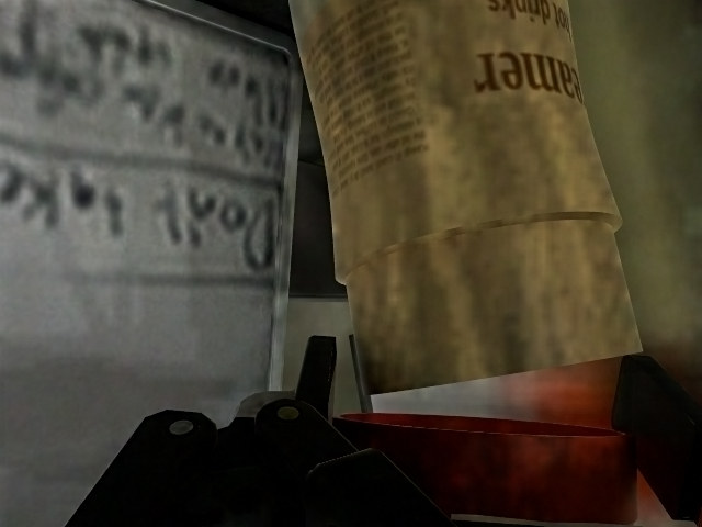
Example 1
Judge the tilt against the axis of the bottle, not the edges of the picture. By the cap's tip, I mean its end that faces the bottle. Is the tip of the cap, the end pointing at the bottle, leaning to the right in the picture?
Yes
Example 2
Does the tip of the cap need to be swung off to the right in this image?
No.
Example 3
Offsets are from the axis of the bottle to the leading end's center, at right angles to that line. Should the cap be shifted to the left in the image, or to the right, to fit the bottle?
It should be shifted to the right.
